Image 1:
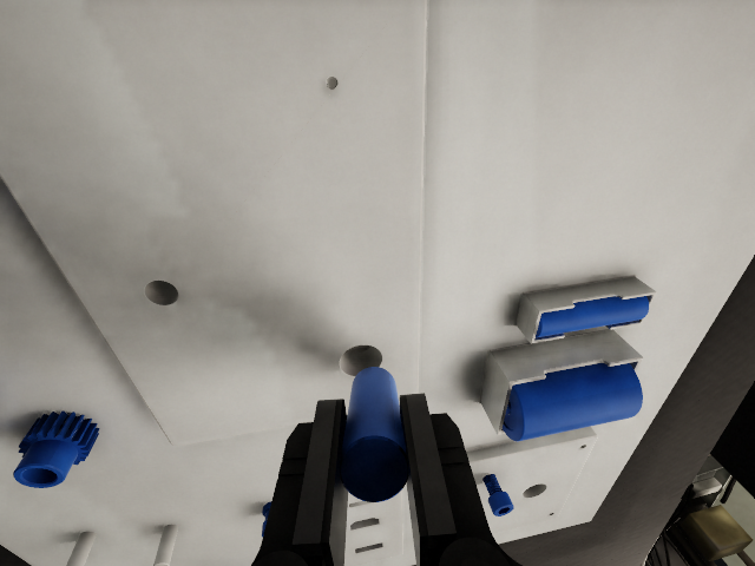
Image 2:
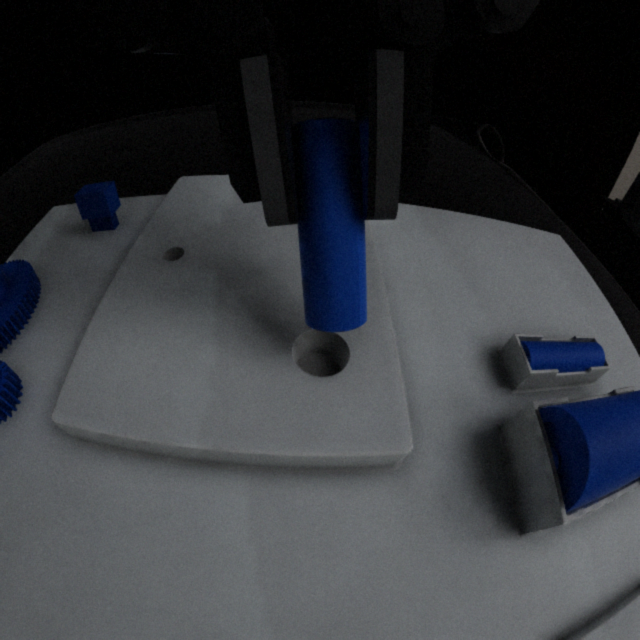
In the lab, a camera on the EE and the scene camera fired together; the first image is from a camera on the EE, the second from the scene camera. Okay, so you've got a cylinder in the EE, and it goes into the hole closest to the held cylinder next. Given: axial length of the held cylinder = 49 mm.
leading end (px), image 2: [336, 320]
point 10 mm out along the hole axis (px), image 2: [324, 330]
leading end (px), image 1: [374, 387]
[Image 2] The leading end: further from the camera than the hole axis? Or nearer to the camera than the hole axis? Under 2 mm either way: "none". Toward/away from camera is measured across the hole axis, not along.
none
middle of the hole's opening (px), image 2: [321, 351]
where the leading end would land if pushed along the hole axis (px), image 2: [330, 351]
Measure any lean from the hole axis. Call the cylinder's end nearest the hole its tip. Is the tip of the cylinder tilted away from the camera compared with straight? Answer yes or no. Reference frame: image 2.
no
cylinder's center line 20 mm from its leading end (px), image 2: [332, 244]
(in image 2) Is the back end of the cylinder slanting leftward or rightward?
It slants leftward.
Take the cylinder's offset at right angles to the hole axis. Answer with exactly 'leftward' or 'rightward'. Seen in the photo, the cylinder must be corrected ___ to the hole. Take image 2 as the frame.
leftward
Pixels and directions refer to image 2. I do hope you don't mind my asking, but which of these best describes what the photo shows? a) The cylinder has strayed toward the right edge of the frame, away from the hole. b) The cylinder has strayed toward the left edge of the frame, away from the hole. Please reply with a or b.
a
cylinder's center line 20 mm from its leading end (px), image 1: [374, 412]
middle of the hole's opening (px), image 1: [361, 361]
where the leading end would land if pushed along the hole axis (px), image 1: [367, 360]
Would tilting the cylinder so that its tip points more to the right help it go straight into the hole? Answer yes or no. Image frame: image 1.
no
